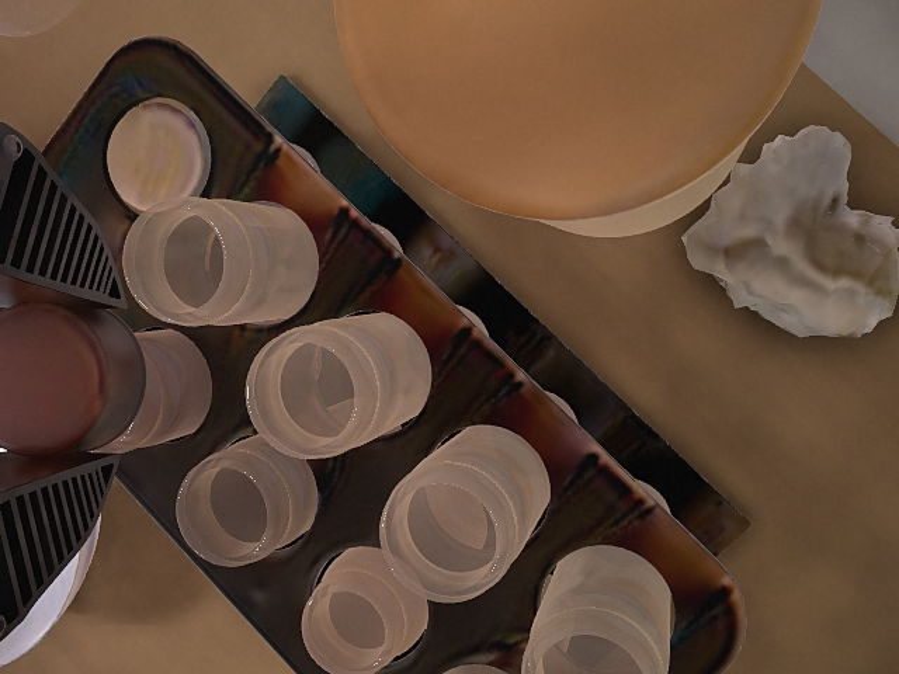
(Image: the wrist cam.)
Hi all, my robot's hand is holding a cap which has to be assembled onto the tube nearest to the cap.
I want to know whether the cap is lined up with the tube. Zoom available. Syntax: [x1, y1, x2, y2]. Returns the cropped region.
[0, 170, 360, 530]
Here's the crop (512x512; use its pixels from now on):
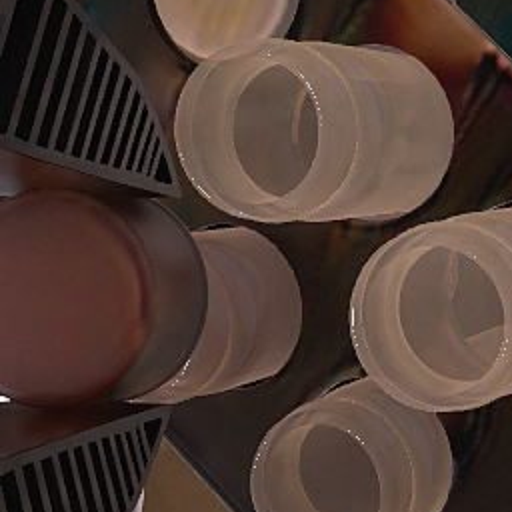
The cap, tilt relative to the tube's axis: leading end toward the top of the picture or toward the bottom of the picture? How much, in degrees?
down, 4 degrees
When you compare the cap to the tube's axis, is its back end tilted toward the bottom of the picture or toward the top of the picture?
up
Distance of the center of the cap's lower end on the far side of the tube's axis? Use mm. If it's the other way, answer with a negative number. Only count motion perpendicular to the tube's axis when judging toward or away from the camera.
-13
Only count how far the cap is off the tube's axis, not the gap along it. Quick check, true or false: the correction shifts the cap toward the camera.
False
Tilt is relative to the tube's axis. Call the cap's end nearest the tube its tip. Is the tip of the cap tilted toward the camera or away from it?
away
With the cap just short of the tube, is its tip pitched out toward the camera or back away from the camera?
Back away from the camera
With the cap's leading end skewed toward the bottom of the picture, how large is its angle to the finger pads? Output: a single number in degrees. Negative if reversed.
-1
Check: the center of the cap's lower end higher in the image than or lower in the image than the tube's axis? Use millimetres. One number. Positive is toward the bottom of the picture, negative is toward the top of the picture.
-6
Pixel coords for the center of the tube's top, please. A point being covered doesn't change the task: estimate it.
(130, 328)
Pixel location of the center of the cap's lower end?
(108, 295)
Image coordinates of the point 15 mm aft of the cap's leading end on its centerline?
(46, 298)
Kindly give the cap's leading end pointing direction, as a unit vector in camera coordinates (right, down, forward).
[0.12, 0.02, 0.99]
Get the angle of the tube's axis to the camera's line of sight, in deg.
37 degrees
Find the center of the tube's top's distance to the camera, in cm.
22.0 cm
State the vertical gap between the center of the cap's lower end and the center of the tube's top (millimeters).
20 mm
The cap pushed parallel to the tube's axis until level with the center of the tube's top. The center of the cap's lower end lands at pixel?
(192, 280)
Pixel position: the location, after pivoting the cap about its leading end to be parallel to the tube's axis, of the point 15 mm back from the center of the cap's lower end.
(34, 308)
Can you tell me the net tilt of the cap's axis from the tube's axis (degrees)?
9 degrees
